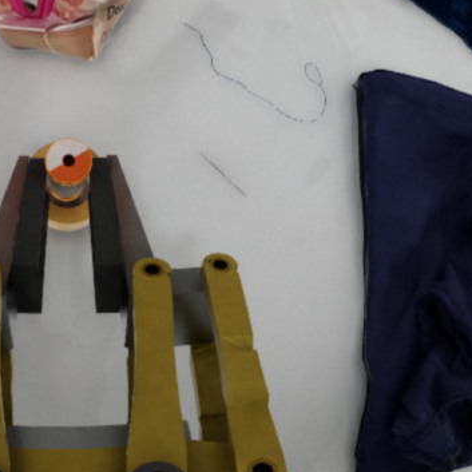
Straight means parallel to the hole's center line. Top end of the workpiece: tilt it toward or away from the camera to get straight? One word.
away

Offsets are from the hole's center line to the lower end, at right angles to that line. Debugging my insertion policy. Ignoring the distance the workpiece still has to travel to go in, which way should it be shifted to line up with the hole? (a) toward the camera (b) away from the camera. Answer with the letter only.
b
